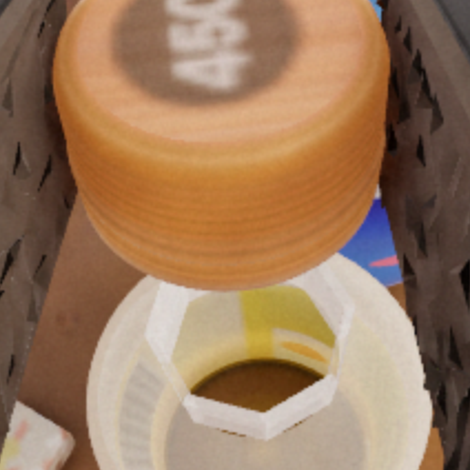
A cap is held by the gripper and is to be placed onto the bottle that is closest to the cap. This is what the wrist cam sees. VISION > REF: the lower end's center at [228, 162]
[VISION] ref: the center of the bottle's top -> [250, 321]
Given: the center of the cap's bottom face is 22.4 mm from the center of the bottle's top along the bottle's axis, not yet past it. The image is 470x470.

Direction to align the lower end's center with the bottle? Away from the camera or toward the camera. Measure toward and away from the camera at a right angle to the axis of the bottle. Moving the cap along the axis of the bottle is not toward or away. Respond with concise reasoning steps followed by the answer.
Lower end at [228, 162], bottle at [250, 321]
Gap along the axis ≈ 22.4 mm
Pushed straight on, it lands at [237, 239]
Its miss has a component of 82.9 px away from the camera
Scale that way ≈ 7.34 px/mm
Offset = 82.9 / 7.34 = 11.3 mm
Answer: toward

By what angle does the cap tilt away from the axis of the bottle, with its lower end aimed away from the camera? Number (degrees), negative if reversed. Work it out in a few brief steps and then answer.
Lower end at [228, 162]
10 mm back along its center line: [223, 99]
If it were straight, that would be at [222, 115]
The difference has a component of 17.1 px away from the camera
At about 8.9 px/mm, that's 17.1 / 8.9 = 1.9 mm
Its back end leans asin(1.9 / 10) = 11° that way, so its lower end points toward the camera
Answer: -11
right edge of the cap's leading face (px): [375, 147]
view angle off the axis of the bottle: 16 degrees
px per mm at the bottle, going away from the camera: 7.6
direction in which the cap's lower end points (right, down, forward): [0.04, 0.73, 0.68]
